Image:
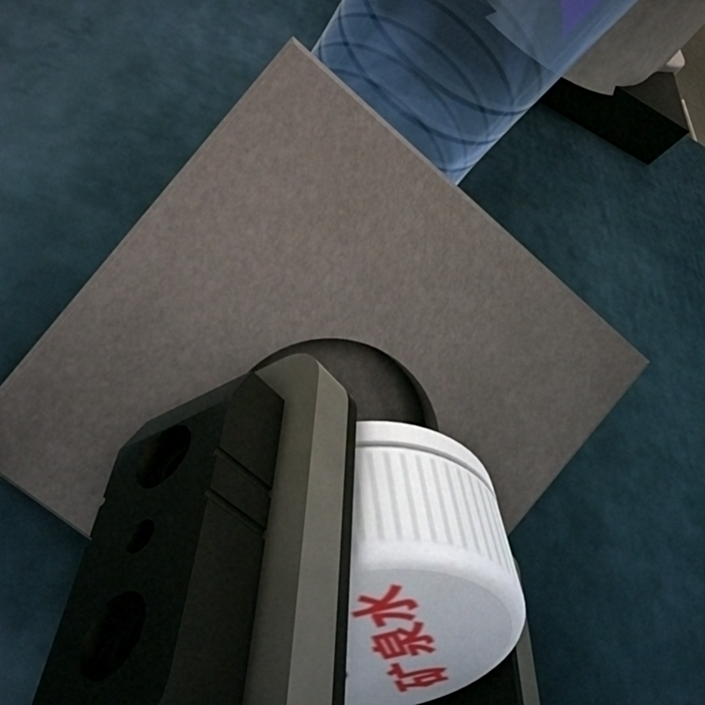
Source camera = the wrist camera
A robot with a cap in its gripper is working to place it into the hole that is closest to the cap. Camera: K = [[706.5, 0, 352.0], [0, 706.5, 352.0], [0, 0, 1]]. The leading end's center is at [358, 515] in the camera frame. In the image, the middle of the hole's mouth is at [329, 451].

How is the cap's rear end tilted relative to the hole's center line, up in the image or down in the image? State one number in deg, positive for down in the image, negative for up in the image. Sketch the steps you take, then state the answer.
Leading end at [358, 515]
10 mm back along its center line: [367, 588]
If it were straight, that would be at [371, 545]
The difference has a component of 49.5 px down in the image
At about 8.82 px/mm, that's 49.5 / 8.82 = 5.6 mm
Its rear end leans asin(5.6 / 10) = 34° that way, so its leading end points up in the image
Final answer: 34

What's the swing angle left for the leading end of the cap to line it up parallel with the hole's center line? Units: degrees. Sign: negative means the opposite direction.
1

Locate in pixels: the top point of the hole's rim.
[328, 338]

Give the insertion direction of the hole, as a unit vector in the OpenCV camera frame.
[-0.14, -0.10, 0.99]

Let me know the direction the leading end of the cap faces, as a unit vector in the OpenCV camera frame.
[-0.09, -0.64, 0.76]

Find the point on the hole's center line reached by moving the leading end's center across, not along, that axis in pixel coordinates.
[358, 517]

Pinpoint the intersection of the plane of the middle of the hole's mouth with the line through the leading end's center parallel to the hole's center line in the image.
[329, 450]
